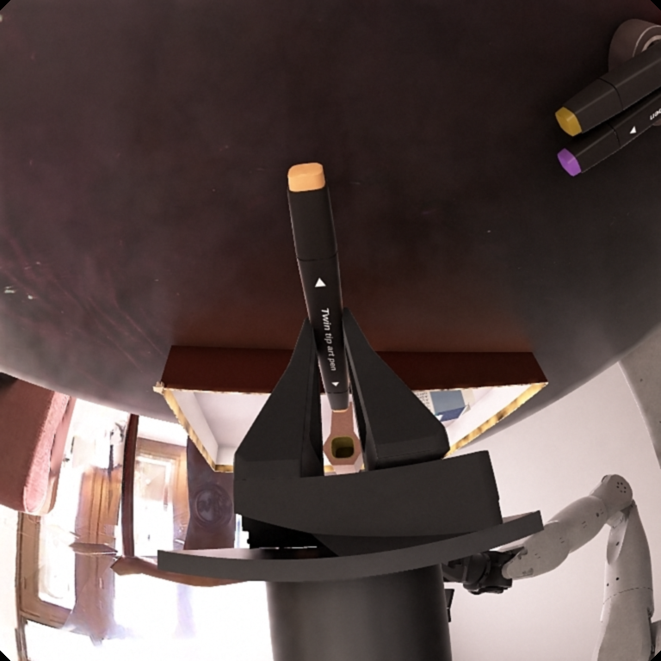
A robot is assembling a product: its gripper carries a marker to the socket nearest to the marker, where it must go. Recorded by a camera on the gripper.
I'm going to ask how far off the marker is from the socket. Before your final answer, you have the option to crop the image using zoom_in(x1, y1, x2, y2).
zoom_in(270, 360, 420, 510)
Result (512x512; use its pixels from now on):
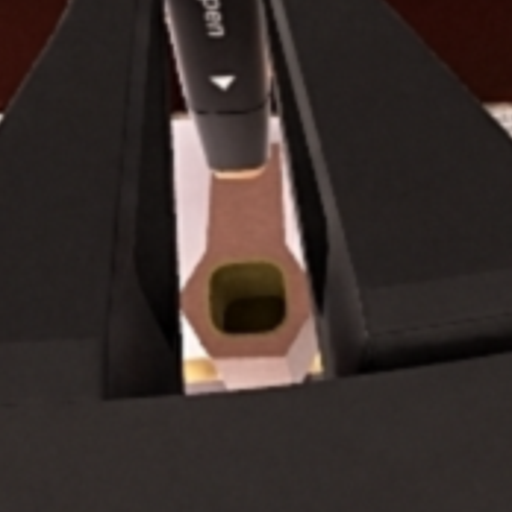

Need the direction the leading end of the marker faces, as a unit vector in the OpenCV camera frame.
[0.09, 0.64, 0.76]

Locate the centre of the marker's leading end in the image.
(238, 155)

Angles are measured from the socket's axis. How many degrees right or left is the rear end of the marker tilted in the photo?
3° right.

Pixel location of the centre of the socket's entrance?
(247, 297)

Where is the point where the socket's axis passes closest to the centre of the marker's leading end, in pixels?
(204, 171)

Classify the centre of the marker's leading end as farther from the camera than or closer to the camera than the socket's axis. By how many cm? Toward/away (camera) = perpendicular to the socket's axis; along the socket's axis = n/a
0.1 cm farther

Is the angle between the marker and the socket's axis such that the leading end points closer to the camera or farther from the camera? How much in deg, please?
3° closer

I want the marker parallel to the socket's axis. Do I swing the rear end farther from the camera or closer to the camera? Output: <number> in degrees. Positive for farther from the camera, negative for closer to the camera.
-3

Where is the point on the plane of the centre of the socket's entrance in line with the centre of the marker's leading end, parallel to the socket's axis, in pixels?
(271, 285)

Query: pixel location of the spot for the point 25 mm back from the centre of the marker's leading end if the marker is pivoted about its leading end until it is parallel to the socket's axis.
(223, 98)

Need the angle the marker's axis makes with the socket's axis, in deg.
4
